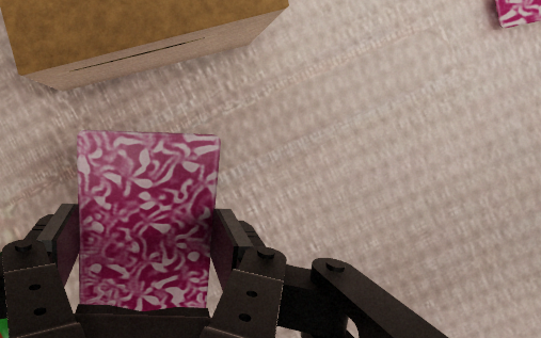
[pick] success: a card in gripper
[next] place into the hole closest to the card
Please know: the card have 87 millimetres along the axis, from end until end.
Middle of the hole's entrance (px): (136,55)
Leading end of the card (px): (149,132)
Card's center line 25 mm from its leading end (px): (147,192)
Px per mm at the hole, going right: 2.4
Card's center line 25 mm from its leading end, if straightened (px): (163,193)
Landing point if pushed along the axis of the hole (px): (129,49)
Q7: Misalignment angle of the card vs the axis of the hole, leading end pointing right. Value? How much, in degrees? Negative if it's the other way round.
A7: 15.4
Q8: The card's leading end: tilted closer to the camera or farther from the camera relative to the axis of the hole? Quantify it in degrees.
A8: 9.8 degrees closer
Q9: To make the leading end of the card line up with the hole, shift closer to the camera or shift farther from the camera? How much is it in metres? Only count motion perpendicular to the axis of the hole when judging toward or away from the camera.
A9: 0.0126 m farther
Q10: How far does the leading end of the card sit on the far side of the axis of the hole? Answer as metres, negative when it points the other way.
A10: -0.0126
